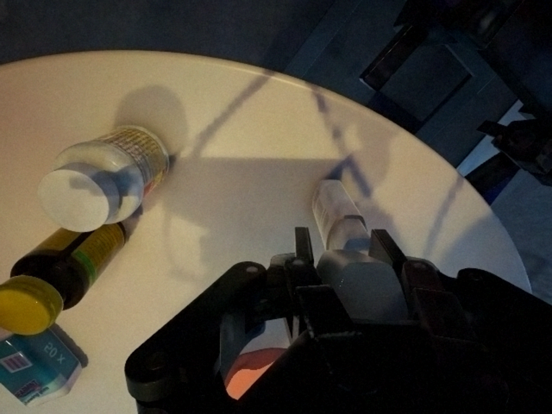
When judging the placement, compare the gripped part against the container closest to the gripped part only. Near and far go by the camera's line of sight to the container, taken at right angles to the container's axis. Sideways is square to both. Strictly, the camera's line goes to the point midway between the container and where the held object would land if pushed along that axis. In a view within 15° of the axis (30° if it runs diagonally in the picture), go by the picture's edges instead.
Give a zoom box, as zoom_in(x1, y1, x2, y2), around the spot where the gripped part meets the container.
zoom_in(210, 100, 510, 400)
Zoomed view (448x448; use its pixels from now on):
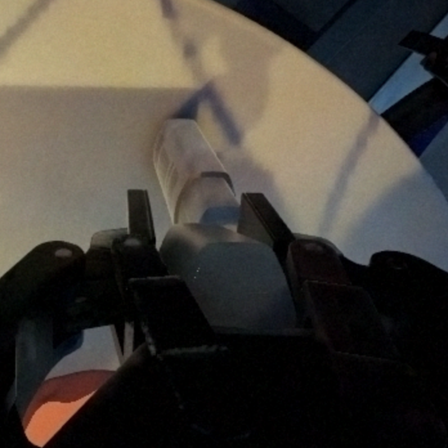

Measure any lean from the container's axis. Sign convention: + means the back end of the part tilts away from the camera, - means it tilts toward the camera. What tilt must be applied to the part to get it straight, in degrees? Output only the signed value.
+26

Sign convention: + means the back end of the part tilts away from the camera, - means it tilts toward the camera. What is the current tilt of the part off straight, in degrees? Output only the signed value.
-26

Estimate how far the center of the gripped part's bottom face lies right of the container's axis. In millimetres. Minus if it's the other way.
-13.8

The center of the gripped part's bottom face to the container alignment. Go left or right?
Right

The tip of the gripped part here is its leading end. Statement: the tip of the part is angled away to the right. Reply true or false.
false

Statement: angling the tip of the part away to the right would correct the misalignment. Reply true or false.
true

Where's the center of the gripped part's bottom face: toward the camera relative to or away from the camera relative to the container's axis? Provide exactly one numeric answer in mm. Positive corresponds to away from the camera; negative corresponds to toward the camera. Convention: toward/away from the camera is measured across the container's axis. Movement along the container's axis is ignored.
-19.3

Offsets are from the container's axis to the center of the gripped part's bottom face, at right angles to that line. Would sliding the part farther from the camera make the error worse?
No
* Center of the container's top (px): (218, 247)
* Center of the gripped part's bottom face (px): (195, 293)
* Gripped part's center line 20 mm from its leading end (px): (211, 311)
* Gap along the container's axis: 42.1 mm
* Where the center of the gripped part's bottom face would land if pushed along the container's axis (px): (173, 222)
